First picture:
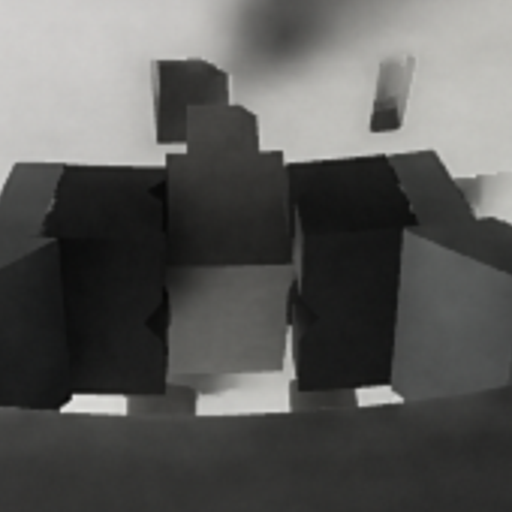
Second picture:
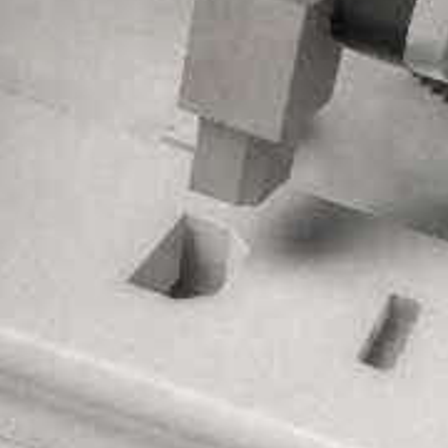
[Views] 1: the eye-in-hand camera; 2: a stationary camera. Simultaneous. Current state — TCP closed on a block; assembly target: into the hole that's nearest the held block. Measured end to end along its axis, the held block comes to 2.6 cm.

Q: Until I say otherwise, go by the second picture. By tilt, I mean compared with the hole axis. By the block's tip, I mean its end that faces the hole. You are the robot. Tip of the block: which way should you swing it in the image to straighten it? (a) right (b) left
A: a
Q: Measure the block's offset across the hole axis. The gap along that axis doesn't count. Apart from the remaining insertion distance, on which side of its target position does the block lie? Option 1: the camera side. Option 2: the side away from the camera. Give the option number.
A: 2
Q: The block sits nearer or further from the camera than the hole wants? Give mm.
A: Further, 2.7 mm.
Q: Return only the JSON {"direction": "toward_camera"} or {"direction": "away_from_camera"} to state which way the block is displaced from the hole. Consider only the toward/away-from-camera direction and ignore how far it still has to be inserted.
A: {"direction": "away_from_camera"}
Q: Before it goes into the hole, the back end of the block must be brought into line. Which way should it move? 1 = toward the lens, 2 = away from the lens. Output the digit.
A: 1
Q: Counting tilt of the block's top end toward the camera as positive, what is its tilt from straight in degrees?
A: -9°
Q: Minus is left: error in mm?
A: 4.6 mm
